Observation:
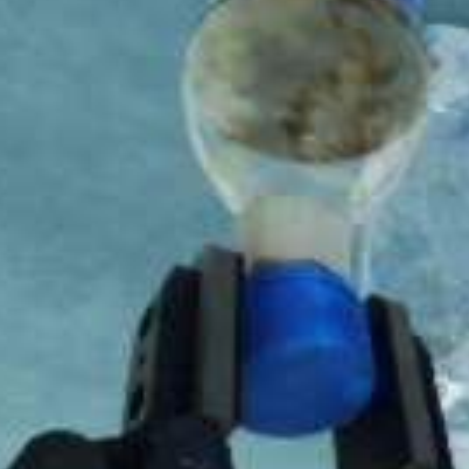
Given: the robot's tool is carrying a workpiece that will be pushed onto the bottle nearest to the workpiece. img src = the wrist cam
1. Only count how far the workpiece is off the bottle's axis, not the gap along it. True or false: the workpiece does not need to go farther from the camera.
True
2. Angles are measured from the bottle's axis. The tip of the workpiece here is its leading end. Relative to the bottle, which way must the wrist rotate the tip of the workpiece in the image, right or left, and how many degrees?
Right, 9 degrees
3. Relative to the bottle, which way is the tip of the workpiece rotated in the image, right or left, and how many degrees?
Left, 9 degrees
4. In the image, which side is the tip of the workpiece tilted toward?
Left
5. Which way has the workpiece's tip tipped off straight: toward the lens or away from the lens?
Away from the lens, by 12°.
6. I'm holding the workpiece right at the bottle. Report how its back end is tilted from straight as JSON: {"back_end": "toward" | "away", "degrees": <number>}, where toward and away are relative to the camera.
{"back_end": "toward", "degrees": 12}
